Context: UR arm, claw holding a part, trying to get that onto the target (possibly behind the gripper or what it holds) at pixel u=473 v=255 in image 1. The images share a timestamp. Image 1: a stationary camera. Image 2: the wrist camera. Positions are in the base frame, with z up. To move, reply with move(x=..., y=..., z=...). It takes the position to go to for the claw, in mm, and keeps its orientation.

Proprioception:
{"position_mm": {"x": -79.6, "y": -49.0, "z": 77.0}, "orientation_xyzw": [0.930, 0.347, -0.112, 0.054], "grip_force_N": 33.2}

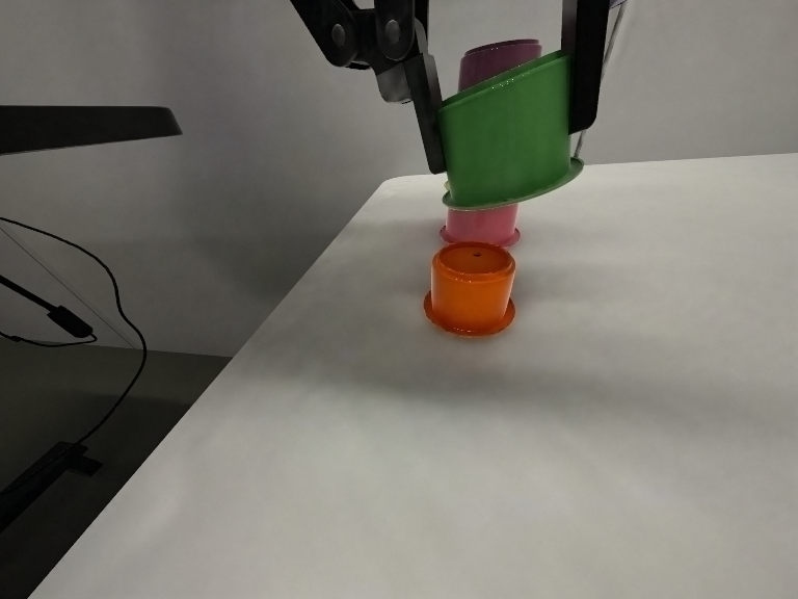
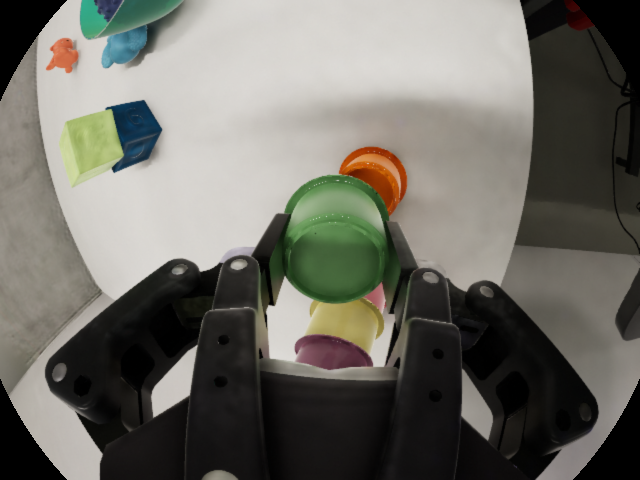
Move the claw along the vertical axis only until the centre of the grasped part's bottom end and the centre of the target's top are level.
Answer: move(x=-79.6, y=-49.0, z=45.8)
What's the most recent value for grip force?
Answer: 33.2 N
